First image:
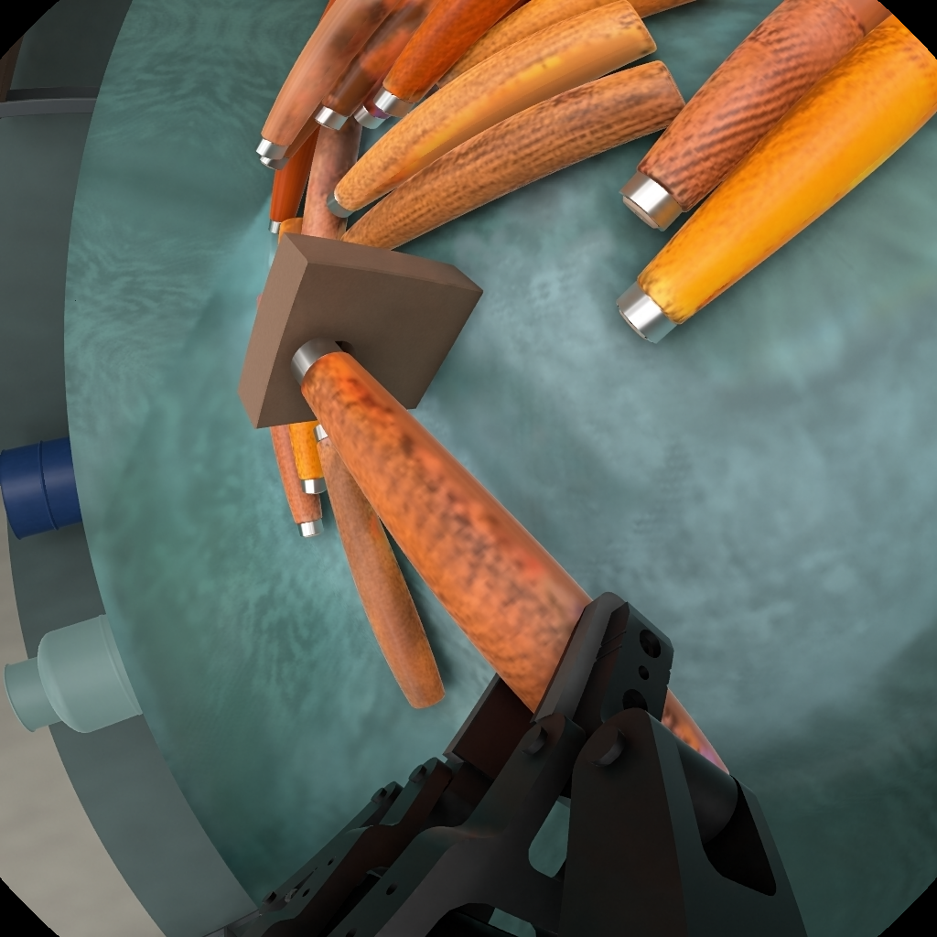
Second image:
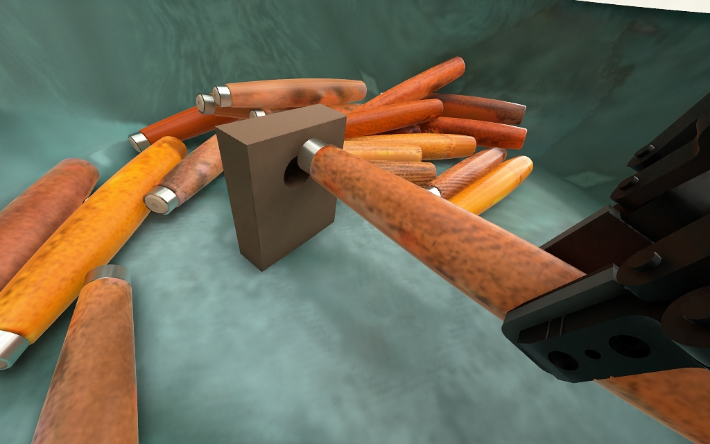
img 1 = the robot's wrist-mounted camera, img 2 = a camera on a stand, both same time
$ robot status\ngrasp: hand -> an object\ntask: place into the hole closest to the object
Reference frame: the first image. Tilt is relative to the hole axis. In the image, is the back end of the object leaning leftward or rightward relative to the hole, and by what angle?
Rightward, 3°

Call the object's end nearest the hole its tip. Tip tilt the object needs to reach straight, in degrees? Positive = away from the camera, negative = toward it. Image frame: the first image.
+3°

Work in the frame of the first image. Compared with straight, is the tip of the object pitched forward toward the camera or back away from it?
The tip is pitched forward toward the camera.

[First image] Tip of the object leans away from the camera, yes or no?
No

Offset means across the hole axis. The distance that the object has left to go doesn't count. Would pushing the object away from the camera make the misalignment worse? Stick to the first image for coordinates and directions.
No

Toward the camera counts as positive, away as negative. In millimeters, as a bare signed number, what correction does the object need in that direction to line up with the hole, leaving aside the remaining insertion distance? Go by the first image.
-11

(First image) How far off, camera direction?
11 mm too close to the camera.

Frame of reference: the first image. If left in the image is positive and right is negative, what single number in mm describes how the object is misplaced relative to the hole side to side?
+4 mm
